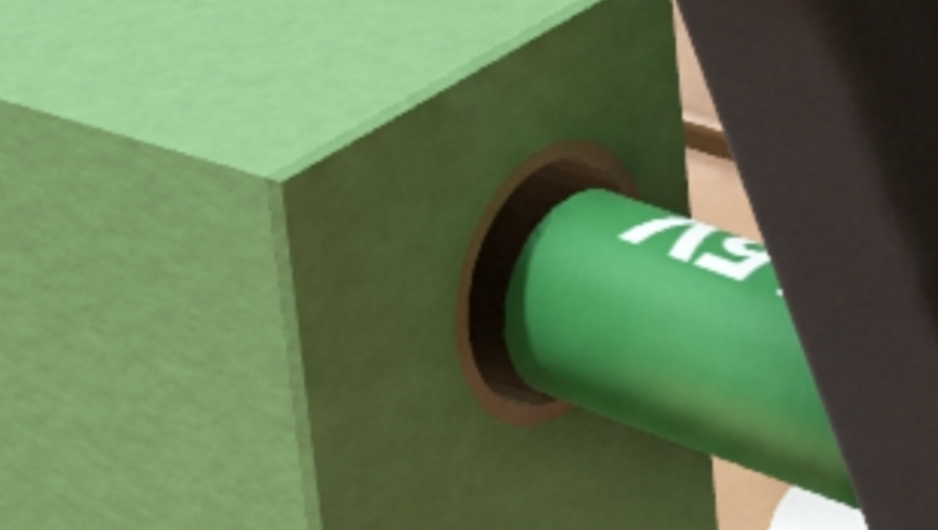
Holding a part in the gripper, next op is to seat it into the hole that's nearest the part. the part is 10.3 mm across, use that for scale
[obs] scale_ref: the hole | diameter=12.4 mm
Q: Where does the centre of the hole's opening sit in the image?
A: (551, 282)
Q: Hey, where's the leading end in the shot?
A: (564, 287)
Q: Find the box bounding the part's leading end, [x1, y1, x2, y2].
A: [497, 185, 630, 389]
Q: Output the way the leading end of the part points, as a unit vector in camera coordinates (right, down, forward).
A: [-0.77, -0.30, 0.56]
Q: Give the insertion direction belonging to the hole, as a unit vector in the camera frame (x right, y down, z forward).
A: [-0.76, -0.25, 0.60]
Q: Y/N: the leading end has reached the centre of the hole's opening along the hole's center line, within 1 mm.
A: yes
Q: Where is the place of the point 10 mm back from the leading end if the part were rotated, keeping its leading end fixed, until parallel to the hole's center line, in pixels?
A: (724, 335)
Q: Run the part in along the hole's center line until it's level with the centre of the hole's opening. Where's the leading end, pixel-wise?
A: (556, 285)
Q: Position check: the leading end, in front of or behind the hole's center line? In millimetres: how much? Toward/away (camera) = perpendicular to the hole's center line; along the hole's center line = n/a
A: 0.5 mm behind
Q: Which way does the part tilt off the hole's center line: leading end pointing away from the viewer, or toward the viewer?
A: toward
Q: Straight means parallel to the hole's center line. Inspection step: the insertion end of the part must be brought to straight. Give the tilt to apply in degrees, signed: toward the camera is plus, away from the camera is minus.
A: -2°
